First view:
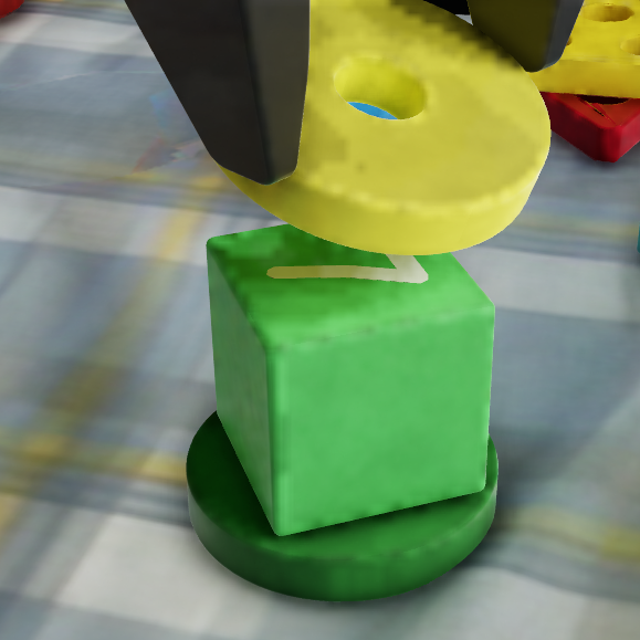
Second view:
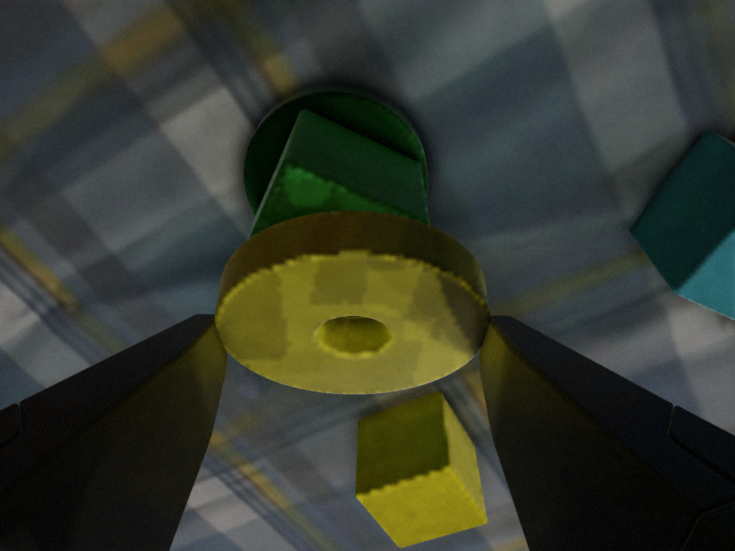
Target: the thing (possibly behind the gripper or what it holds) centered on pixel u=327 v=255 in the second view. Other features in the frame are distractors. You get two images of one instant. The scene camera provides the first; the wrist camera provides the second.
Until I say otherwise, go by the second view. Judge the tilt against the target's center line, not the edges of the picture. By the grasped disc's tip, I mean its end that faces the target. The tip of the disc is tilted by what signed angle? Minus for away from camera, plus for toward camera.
+20.0°

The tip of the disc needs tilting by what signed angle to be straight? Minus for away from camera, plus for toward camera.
-20.0°

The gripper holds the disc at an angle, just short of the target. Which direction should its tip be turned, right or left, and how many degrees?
Right, 3.3 degrees

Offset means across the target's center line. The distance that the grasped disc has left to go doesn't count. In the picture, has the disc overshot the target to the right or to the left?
It has overshot to the right.

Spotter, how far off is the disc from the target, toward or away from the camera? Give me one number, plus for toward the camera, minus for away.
+2.4 mm

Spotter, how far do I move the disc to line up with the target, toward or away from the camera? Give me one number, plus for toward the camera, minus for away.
-2.4 mm
